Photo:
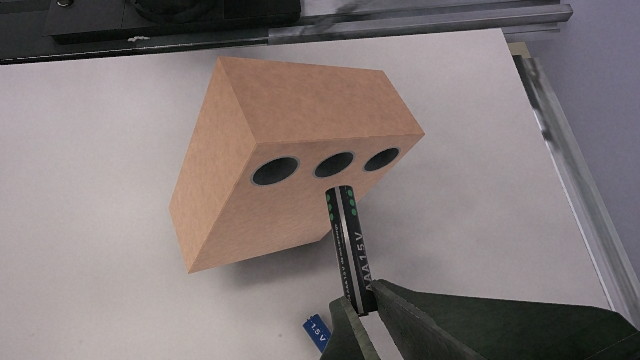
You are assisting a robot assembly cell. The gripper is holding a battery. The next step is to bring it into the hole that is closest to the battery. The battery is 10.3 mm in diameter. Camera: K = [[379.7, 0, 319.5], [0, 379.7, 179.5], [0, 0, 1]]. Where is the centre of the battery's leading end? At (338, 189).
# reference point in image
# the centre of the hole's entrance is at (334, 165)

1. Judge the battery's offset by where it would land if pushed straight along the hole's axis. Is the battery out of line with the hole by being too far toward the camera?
Yes
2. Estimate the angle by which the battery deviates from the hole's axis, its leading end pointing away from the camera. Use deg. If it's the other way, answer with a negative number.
-3
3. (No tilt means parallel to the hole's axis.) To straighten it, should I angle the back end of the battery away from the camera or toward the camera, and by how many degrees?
Toward the camera, 3 degrees
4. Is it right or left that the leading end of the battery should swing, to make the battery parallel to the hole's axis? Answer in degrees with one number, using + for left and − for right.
15
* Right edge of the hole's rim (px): (353, 155)
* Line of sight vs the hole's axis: 66°
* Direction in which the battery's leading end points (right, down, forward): [-0.17, -0.93, 0.32]
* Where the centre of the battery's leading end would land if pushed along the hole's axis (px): (327, 166)
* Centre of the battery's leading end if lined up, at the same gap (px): (345, 187)
